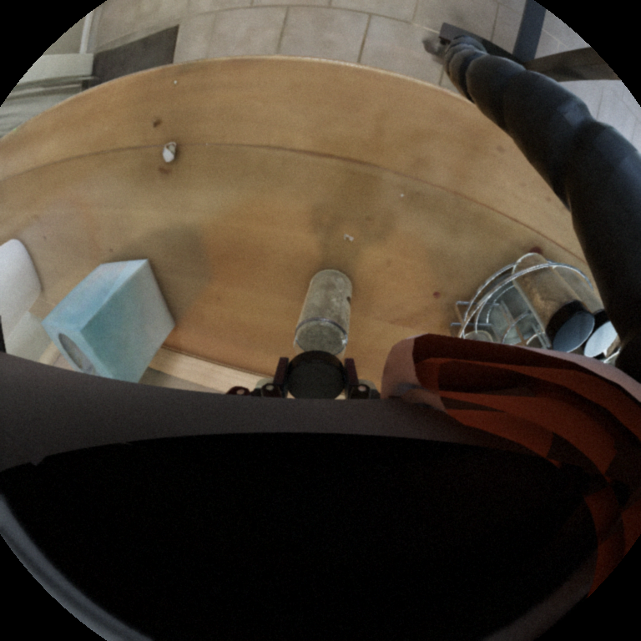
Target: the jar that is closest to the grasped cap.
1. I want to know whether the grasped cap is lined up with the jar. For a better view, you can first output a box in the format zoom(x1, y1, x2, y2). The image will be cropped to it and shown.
zoom(260, 300, 380, 420)
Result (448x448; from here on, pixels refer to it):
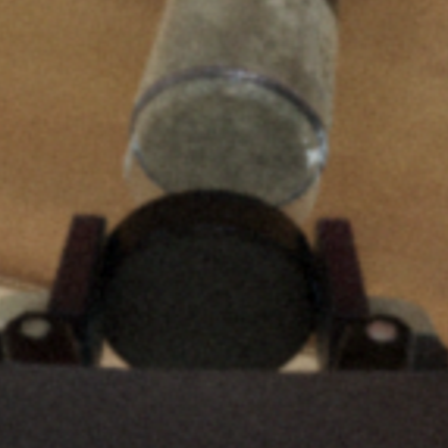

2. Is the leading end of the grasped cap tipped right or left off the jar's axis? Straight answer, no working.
Left

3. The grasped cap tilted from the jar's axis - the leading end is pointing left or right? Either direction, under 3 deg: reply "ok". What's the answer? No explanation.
Left

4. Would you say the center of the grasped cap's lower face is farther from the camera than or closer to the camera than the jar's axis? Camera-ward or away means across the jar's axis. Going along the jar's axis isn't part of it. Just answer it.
Farther

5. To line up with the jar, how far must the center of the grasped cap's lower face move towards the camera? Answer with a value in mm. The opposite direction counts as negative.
12.8

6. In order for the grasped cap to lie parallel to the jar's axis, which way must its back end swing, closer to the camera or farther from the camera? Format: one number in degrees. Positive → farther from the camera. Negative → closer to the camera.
13

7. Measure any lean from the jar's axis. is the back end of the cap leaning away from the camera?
no
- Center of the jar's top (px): (219, 184)
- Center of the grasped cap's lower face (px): (206, 274)
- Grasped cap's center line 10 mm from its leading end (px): (207, 307)
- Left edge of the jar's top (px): (123, 165)
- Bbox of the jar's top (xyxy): [123, 112, 316, 246]
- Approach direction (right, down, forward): [0.14, -0.65, 0.75]
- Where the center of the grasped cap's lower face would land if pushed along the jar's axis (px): (216, 224)
